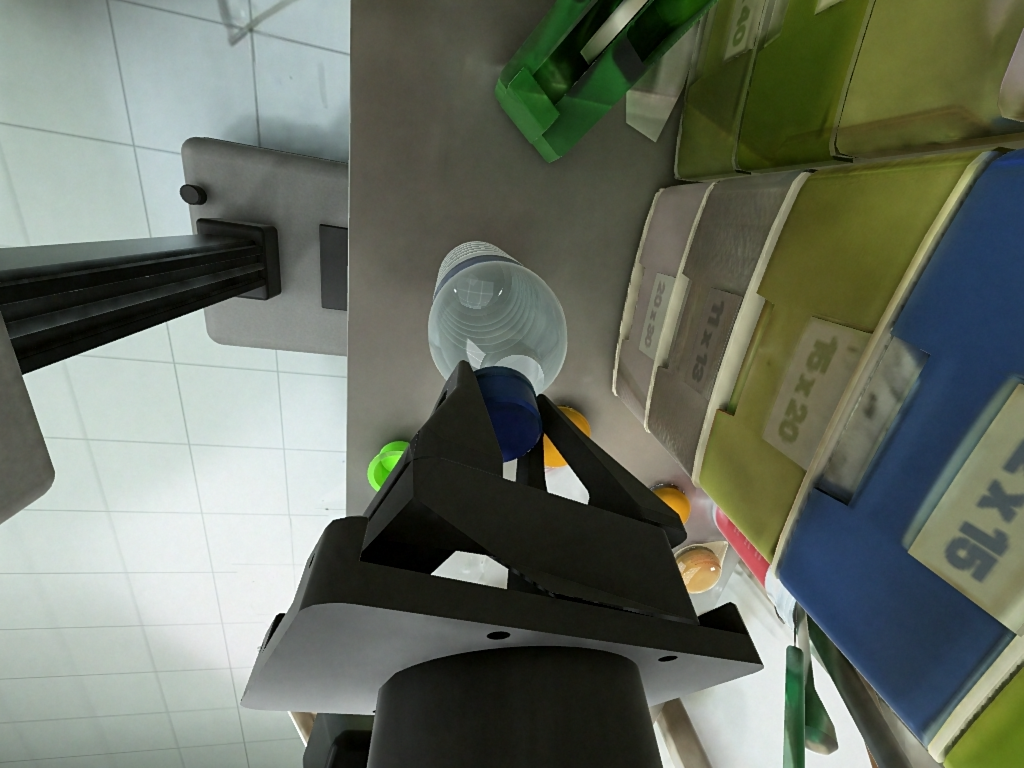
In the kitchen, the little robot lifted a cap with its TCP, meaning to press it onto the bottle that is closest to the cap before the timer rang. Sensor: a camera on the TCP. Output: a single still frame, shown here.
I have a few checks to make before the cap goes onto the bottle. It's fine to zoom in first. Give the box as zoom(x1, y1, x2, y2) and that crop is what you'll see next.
zoom(390, 270, 610, 490)
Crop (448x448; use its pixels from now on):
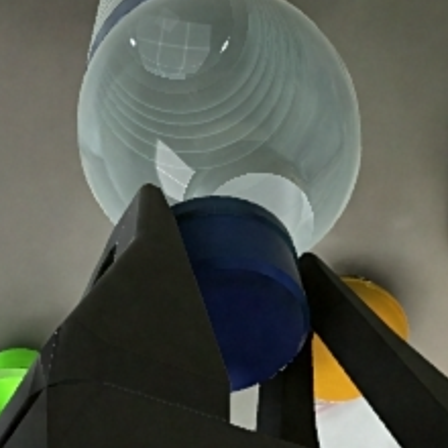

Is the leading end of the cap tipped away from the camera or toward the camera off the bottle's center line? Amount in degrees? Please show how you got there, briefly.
If it were straight, the cap would be seen about 27° from end-on
It's seen about 37° from end-on
Its back end leans 37 - 27 = 10° away from the camera, so its leading end points toward the camera
Answer: toward, 10 deg

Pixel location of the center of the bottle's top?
(256, 227)

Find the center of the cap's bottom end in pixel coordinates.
(211, 269)

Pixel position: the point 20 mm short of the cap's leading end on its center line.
(222, 334)

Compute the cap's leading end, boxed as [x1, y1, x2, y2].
[124, 196, 296, 335]

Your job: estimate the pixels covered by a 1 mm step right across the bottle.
4.5

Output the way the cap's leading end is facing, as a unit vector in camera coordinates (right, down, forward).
[-0.14, -0.56, 0.82]

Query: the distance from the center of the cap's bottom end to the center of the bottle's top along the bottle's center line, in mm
16.6 mm

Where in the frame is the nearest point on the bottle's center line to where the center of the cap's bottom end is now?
(269, 258)

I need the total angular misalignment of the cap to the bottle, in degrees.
11 deg
